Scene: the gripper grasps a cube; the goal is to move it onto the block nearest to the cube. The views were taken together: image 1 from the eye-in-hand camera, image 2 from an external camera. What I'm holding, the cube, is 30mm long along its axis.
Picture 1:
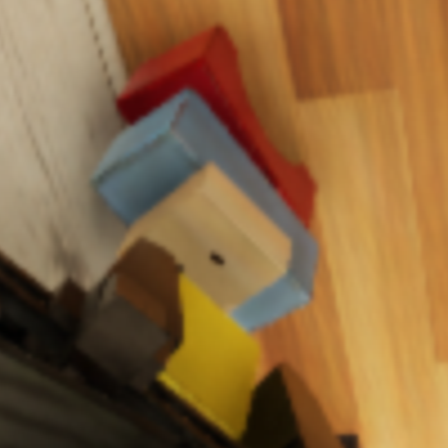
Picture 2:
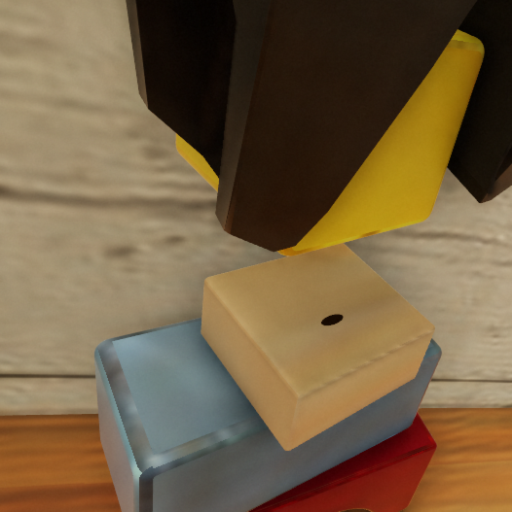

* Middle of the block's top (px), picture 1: (200, 264)
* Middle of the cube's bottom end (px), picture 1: (174, 337)
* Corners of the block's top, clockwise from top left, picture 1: (114, 255), (199, 187), (288, 273), (201, 333)
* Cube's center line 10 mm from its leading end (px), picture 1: (164, 366)
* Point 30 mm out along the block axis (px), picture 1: (173, 342)
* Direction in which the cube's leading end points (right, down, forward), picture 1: [0.15, -0.51, 0.85]
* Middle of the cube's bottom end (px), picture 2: (307, 191)
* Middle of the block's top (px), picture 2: (325, 302)
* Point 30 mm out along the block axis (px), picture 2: (362, 150)
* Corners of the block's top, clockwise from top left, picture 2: (201, 275), (343, 239), (439, 326), (298, 398)
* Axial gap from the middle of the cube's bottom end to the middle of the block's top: 19.8 mm
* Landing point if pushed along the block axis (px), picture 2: (289, 286)
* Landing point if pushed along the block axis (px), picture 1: (192, 286)

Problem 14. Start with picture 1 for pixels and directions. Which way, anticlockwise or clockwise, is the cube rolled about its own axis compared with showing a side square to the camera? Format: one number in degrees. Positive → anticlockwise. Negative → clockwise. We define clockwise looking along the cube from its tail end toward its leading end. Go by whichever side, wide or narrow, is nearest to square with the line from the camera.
-27

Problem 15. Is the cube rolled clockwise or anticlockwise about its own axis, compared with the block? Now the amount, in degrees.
1° anticlockwise

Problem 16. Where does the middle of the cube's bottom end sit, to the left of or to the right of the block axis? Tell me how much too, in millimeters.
0.1 mm left

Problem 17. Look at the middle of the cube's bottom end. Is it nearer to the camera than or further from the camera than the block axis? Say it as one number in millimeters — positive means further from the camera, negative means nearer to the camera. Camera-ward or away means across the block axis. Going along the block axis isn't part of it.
7.2

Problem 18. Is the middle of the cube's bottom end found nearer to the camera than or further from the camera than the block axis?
Further
